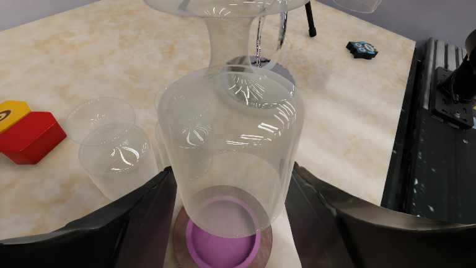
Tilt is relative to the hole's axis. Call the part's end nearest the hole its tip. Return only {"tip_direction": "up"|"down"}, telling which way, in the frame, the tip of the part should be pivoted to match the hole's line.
{"tip_direction": "up"}
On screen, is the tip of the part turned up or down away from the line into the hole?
down
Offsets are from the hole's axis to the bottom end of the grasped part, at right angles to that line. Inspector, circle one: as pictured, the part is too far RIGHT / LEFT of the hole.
Left
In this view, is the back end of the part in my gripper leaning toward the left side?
Yes
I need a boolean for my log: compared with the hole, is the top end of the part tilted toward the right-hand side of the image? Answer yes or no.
no
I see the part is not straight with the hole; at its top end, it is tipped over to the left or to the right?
It is tipped to the left.
